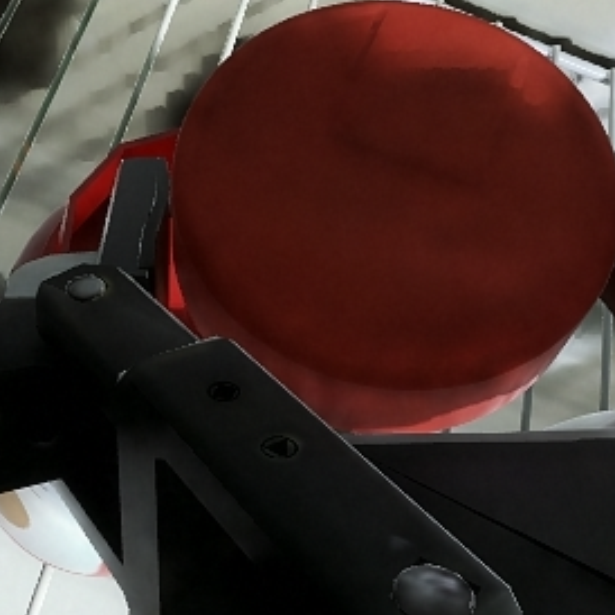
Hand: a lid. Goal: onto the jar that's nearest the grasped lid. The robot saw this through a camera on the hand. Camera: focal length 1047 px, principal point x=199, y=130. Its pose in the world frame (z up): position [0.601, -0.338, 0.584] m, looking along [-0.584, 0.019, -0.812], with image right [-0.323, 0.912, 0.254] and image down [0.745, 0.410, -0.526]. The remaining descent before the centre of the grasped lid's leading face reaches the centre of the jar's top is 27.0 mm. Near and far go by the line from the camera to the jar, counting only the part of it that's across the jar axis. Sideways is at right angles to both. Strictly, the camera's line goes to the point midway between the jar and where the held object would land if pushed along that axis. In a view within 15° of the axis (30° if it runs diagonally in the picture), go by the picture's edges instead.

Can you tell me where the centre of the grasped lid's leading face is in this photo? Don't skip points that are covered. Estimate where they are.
x=375, y=237
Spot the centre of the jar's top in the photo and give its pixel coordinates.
x=219, y=260
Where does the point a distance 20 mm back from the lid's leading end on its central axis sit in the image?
x=391, y=176
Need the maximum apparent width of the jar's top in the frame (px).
321 px
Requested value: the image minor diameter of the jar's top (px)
277 px
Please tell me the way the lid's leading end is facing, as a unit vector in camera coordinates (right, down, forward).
[0.03, 0.52, 0.85]
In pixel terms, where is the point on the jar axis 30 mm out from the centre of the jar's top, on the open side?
x=271, y=178
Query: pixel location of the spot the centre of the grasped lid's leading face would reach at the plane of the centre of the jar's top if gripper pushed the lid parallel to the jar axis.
x=316, y=304
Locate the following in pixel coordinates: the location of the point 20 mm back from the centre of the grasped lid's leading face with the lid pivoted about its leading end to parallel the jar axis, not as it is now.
x=429, y=175
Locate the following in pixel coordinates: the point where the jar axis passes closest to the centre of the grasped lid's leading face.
x=265, y=187
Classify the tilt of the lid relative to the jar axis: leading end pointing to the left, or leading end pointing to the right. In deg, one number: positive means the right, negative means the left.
12
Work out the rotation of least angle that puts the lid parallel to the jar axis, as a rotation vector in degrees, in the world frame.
[-15, -7, 0]
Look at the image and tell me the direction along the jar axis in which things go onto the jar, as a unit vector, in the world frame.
[0.00, 0.00, -1.00]
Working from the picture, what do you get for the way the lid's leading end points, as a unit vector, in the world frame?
[-0.12, 0.25, -0.96]
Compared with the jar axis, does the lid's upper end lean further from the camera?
no
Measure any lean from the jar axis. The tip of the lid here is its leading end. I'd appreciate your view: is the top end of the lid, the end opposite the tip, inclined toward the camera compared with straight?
Yes
